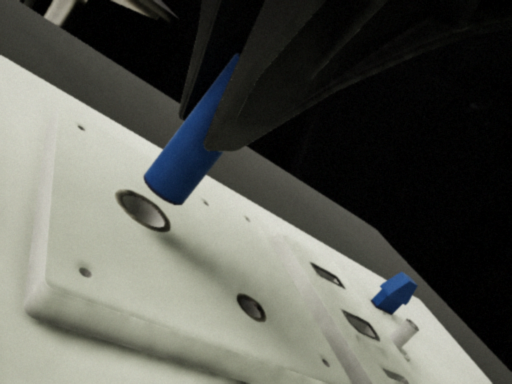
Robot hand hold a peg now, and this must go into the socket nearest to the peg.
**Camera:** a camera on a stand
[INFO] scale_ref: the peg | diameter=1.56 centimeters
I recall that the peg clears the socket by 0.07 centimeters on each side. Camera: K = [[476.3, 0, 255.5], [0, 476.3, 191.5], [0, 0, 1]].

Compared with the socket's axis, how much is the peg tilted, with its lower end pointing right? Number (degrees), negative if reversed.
-0.4

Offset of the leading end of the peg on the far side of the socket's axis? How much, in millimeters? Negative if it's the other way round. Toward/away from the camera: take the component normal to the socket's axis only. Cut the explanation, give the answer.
-6.7

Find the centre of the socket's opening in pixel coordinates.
[144, 210]

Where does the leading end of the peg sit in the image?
[162, 190]

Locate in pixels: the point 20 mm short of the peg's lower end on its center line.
[199, 143]

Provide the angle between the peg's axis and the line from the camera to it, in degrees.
70.4 deg

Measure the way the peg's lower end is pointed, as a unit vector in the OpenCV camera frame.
[-0.62, 0.75, 0.22]

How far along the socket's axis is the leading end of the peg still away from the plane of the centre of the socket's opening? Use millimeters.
12.3 mm

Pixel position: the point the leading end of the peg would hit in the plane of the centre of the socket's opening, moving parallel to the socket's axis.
[141, 218]

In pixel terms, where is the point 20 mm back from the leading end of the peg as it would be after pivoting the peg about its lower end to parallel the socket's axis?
[199, 142]
